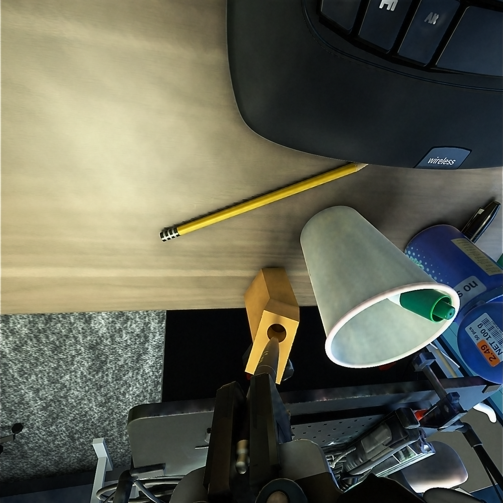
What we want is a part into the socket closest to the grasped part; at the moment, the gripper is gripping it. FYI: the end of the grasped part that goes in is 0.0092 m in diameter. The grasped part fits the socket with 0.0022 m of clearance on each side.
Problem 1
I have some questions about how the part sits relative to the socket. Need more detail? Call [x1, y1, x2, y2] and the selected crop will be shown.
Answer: [230, 290, 330, 390]
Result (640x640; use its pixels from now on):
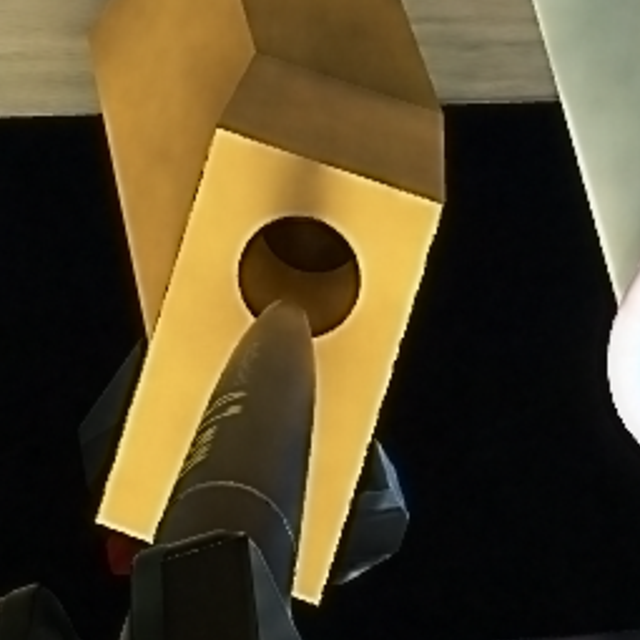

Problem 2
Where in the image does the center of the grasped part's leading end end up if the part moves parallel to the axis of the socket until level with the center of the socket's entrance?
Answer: (285,319)

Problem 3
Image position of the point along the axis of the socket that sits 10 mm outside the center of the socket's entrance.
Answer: (292,304)

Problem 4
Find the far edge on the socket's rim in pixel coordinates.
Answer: (284,336)

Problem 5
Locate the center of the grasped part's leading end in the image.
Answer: (284,323)

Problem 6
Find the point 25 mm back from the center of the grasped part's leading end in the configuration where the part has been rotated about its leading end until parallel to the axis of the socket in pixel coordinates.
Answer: (265,402)

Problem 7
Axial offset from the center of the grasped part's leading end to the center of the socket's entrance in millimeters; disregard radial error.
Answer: 1.3 mm

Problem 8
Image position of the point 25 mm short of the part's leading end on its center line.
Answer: (268,385)

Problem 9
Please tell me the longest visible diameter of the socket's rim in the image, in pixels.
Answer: 126

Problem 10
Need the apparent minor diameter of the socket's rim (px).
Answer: 120

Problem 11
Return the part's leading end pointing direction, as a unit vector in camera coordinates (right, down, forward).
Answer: [0.14, 0.05, 0.99]

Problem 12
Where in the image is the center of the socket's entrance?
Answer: (298,277)

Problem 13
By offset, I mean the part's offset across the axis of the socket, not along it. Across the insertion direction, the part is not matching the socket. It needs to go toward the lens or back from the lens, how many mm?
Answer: Toward the lens, 5.0 mm.

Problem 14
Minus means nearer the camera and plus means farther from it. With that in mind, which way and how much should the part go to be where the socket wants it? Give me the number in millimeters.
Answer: -5.0 mm

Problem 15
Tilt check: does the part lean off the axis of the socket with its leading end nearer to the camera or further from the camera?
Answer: Further
